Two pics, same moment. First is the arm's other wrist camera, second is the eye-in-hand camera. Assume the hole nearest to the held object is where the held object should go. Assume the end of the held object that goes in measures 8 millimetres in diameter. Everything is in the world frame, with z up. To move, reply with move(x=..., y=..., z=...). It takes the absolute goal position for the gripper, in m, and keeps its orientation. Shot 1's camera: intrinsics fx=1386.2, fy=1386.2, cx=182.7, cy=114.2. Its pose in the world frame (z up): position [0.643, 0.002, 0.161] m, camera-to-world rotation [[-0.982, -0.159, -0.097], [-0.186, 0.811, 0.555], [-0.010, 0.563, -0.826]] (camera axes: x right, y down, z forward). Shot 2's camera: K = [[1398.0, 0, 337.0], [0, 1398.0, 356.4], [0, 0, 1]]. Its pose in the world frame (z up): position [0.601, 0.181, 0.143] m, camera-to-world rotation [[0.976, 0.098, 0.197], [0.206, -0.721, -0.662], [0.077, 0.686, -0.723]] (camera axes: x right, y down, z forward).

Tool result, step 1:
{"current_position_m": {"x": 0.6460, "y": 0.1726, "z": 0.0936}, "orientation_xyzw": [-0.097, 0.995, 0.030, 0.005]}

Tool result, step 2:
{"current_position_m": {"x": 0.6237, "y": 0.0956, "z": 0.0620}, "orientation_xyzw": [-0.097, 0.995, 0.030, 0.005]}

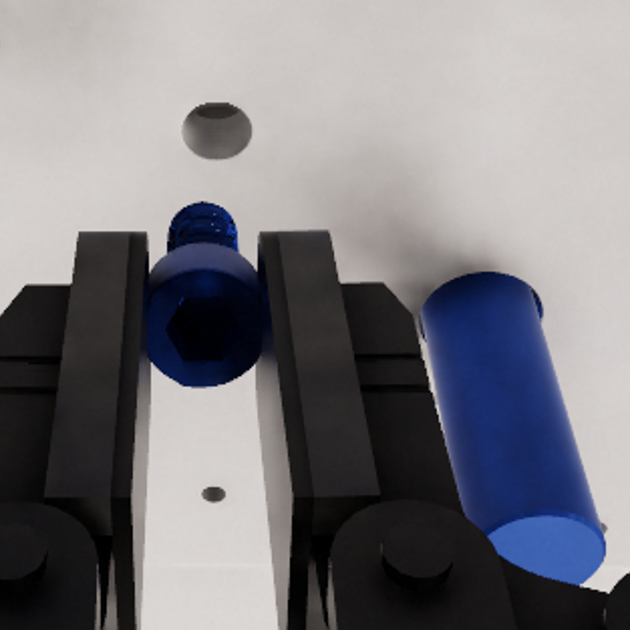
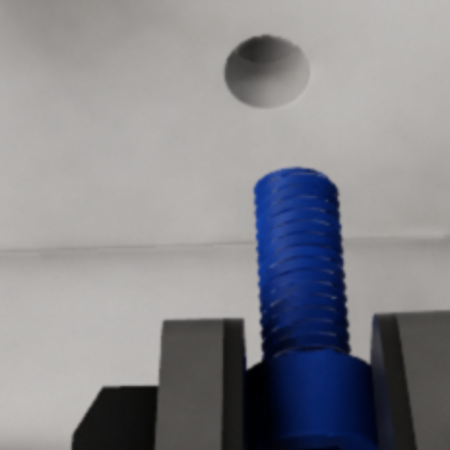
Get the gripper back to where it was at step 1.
move(x=0.6460, y=0.1726, z=0.0936)
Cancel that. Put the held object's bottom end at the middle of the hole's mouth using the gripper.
move(x=0.6219, y=0.0952, z=0.0413)
